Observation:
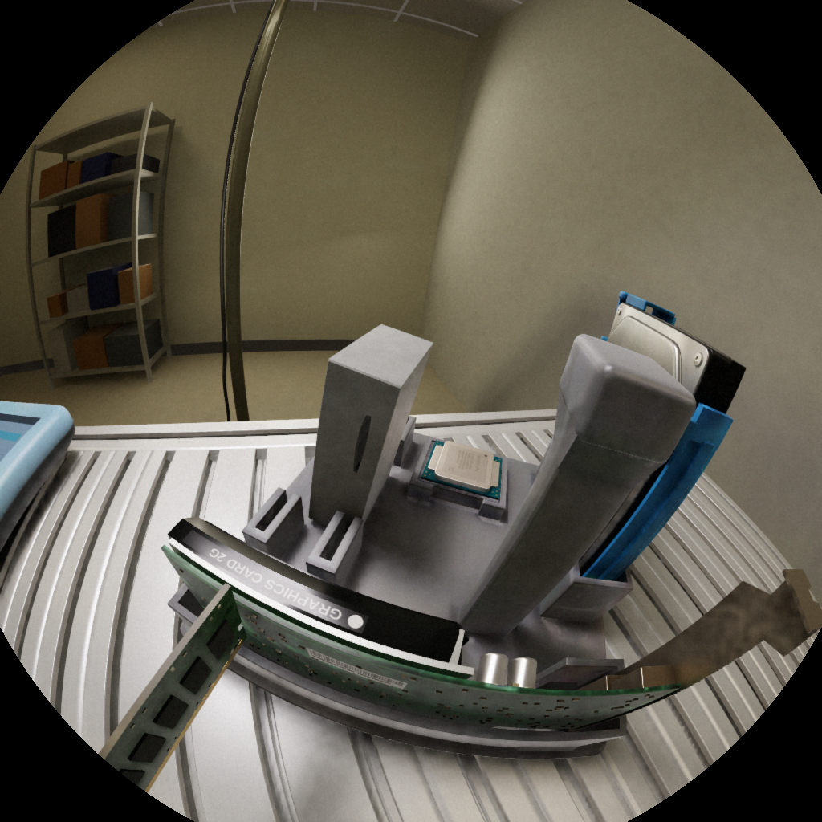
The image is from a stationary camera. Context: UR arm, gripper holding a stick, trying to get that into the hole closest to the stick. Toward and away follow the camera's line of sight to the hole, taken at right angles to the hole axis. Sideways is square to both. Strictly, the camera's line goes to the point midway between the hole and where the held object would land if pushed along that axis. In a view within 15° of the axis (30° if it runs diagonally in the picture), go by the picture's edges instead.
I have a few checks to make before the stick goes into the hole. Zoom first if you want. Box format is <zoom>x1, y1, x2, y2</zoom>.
<zoom>0, 270, 500, 770</zoom>
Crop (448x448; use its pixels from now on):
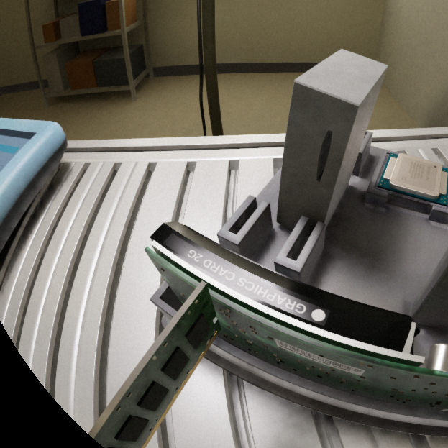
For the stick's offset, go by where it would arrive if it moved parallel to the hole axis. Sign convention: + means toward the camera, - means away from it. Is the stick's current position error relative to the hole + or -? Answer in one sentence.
The error is +.
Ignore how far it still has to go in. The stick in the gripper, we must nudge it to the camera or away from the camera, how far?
Away from the camera, 7.7 mm.
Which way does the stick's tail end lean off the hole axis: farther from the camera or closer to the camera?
closer
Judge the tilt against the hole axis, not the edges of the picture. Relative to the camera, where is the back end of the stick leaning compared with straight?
Toward the camera
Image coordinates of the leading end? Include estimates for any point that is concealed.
(212, 308)
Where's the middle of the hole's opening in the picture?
(323, 157)
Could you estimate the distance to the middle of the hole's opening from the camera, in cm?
13.7 cm
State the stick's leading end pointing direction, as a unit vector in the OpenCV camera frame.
[0.23, -0.39, 0.89]
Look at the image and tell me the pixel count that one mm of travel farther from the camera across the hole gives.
1.6
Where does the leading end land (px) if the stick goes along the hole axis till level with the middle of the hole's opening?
(327, 145)
